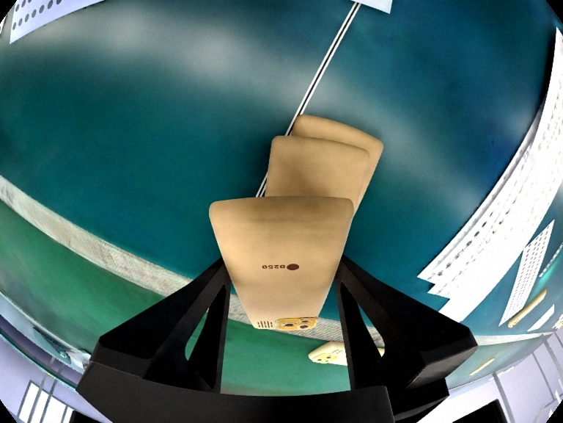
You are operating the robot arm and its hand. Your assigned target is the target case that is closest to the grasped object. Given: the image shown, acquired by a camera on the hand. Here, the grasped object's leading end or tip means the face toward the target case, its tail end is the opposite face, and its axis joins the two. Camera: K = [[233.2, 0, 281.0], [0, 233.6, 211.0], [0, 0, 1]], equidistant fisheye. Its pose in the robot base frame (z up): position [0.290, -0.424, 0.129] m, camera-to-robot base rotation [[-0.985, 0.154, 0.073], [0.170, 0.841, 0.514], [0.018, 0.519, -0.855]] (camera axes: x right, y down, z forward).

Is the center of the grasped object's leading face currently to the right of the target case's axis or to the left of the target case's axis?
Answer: Left
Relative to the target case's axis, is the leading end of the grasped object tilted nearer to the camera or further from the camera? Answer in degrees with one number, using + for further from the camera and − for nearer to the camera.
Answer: -14
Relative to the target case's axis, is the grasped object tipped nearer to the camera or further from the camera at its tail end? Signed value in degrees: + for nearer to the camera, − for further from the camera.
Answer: -14
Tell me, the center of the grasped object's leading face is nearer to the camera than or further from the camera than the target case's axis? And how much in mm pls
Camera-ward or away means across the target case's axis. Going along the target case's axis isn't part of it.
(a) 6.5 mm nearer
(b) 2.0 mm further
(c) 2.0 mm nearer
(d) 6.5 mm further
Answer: d
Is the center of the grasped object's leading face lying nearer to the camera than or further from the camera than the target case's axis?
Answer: Further
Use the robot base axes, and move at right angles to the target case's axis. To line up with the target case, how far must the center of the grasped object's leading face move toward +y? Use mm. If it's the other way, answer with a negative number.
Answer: -5.4
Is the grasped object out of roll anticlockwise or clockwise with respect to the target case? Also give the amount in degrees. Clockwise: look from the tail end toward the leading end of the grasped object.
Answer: 8° anticlockwise
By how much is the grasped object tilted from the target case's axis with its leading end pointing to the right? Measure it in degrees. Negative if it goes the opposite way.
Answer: 1
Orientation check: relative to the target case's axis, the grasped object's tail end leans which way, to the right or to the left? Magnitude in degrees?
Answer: 1° left
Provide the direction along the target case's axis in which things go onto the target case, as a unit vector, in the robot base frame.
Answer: [0.00, 0.00, -1.00]
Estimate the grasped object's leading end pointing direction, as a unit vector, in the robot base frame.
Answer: [-0.03, -0.24, -0.97]
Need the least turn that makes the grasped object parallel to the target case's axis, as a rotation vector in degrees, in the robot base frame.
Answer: [14, -2, 0]
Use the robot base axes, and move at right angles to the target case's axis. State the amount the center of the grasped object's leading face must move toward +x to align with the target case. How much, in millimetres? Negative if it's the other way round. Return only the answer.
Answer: -14.9
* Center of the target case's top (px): (304, 250)
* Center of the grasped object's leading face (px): (282, 285)
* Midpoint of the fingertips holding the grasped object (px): (282, 264)
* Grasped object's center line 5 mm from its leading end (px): (283, 293)
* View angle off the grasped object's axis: 63°
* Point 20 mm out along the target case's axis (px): (307, 274)
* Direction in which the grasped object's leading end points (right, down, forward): [-0.02, -0.71, 0.70]
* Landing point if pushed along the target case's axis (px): (282, 260)
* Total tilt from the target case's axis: 14°
